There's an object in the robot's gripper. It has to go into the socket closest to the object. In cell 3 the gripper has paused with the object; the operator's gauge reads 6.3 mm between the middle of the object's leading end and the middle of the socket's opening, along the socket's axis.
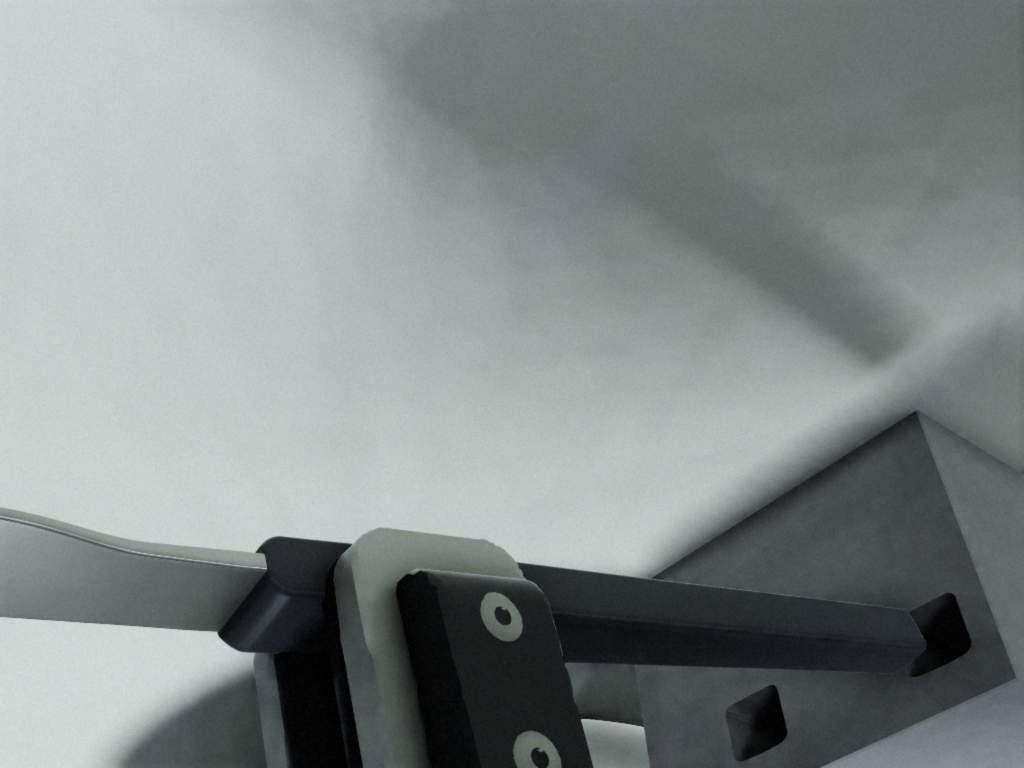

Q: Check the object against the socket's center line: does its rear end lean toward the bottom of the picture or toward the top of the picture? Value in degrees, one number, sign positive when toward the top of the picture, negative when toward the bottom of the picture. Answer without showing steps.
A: -11
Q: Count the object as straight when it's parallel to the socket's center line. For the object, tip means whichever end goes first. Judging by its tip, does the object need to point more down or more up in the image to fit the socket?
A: down
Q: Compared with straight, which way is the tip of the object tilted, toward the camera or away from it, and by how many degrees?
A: Away from the camera, 6°
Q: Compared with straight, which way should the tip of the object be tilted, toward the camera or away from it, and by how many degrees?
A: Toward the camera, 6°
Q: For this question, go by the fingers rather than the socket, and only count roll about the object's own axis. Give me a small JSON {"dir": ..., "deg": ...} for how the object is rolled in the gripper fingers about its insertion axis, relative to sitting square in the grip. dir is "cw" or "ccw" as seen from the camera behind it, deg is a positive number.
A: {"dir": "ccw", "deg": 6}
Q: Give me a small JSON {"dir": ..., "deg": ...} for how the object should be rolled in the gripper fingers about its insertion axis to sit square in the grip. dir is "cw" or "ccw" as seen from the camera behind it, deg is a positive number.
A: {"dir": "cw", "deg": 6}
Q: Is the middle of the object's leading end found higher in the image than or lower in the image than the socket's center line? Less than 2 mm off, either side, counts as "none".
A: Lower
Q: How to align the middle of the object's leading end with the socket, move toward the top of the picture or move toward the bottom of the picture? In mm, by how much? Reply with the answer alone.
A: Up, 3 mm
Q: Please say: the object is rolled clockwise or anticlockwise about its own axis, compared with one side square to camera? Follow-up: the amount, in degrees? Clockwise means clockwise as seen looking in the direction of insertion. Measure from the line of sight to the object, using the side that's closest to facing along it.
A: Anticlockwise, 35°
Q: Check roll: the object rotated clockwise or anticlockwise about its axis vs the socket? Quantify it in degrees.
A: Anticlockwise, 7°
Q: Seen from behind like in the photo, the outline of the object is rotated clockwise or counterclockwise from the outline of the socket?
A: counterclockwise
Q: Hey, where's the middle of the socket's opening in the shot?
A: (930,635)
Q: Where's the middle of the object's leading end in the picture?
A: (899,642)
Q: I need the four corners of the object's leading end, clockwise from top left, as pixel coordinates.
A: (868,636), (907,606), (932,648), (891,677)
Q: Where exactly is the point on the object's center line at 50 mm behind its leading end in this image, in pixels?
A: (681,625)
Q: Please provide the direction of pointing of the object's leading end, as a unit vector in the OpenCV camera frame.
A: [0.78, 0.18, 0.60]
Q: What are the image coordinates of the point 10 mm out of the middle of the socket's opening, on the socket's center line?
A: (893,619)
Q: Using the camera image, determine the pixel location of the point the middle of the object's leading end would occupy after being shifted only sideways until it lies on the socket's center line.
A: (907,625)
